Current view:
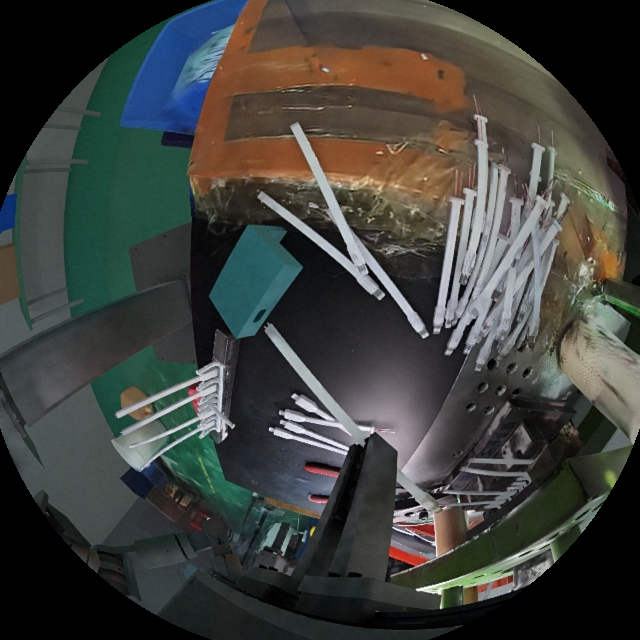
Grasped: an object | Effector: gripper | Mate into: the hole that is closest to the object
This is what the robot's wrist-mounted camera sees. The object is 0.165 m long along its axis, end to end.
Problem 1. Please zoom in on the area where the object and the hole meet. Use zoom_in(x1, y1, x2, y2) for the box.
zoom_in(210, 270, 310, 370)
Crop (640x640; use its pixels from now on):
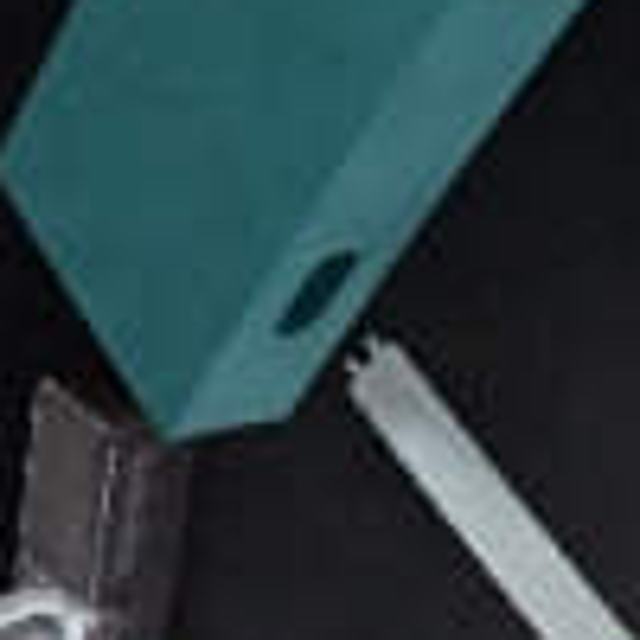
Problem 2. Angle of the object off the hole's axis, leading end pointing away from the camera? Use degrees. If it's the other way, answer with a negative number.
-5.0
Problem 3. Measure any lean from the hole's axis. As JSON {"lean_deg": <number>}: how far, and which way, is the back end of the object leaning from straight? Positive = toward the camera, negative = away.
{"lean_deg": -5.0}
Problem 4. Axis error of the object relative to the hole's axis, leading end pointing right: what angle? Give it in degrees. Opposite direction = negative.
-1.3
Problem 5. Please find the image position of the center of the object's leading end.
(358, 349)
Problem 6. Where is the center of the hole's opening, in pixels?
(316, 294)
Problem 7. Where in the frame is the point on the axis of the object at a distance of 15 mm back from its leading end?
(460, 475)
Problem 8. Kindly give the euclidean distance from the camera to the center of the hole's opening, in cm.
13.7 cm
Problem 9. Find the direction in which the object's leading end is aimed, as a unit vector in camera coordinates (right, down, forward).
[-0.66, -0.73, 0.20]
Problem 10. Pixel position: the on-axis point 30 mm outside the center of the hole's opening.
(513, 547)
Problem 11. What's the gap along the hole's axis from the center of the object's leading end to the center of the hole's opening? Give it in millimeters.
6.0 mm
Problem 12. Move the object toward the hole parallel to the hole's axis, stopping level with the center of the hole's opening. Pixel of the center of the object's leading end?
(323, 302)
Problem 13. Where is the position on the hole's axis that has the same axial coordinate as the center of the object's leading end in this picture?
(352, 342)
